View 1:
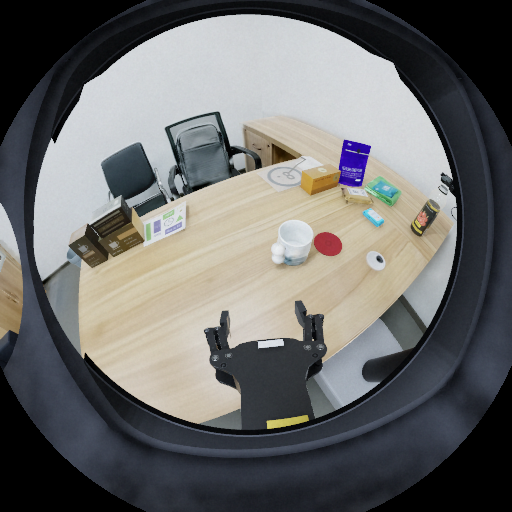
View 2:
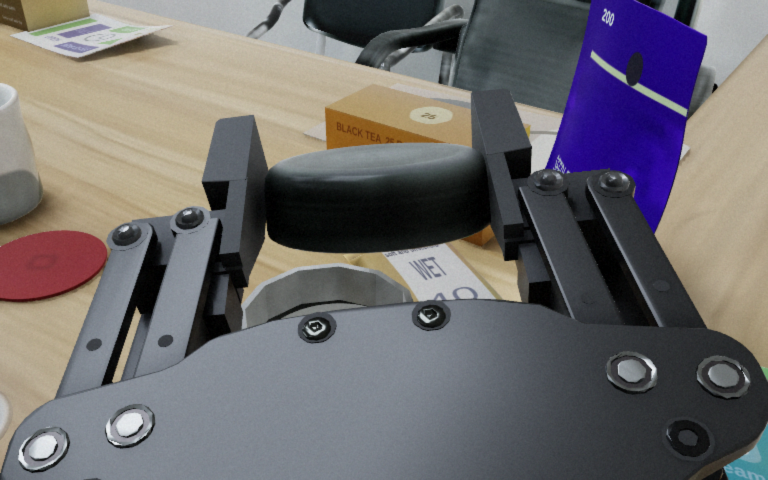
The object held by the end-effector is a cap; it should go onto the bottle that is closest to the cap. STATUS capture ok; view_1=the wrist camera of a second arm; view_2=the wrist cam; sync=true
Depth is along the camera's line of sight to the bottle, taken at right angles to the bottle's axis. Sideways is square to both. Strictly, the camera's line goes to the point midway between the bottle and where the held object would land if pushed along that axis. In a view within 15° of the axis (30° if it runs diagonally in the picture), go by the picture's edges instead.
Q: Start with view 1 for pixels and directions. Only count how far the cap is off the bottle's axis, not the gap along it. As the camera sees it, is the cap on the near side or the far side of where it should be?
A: the far side
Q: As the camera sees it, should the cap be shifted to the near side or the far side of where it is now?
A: the near side
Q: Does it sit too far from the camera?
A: Yes.
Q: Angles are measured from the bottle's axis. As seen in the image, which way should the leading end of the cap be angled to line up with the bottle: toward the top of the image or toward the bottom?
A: top
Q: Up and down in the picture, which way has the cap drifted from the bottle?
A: Up
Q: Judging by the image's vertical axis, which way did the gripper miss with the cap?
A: Up
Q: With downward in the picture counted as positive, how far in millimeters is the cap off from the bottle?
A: -7 mm
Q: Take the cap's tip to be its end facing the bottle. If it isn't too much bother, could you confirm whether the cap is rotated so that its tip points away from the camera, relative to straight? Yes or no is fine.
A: Yes
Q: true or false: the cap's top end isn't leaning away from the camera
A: true
